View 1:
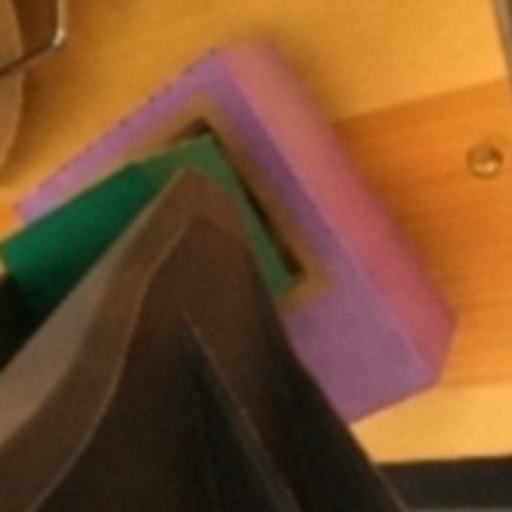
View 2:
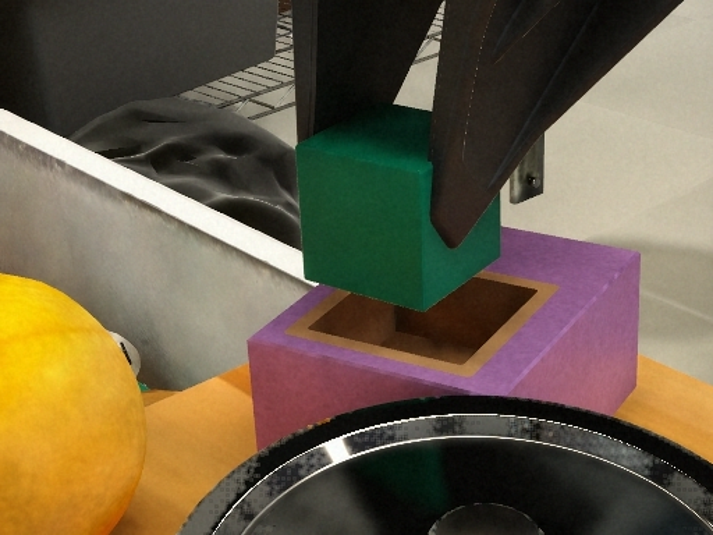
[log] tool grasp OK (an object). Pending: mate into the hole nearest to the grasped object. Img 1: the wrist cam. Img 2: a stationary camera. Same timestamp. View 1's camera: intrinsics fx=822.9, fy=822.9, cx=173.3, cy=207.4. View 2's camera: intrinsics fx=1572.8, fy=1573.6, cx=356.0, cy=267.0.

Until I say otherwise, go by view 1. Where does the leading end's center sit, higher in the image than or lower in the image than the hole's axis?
Higher
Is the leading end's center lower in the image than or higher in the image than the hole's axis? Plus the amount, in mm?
Higher, 2.7 mm
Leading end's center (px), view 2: [403, 269]
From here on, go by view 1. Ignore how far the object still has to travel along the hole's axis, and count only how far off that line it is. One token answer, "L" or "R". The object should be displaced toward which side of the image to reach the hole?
L
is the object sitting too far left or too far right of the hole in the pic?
too far right
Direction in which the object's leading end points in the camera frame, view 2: [0.05, 0.90, 0.43]
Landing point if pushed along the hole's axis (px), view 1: [201, 232]
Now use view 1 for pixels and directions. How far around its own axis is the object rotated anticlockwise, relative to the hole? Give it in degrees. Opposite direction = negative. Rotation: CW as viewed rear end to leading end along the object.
-5
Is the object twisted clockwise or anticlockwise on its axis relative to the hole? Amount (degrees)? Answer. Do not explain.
Clockwise, 5 deg
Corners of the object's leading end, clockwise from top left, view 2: [302, 280], [385, 229], [502, 257], [424, 314]
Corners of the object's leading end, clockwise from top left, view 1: [84, 205], [210, 131], [294, 283], [160, 344]
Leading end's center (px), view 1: [184, 242]
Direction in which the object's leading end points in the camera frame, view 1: [0.41, -0.22, 0.89]
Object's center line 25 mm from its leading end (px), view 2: [399, 153]
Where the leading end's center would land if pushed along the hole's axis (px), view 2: [404, 304]
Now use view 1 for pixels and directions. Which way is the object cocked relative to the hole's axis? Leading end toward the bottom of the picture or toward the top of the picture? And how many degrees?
0 deg
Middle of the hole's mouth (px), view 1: [183, 243]
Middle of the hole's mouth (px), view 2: [424, 309]
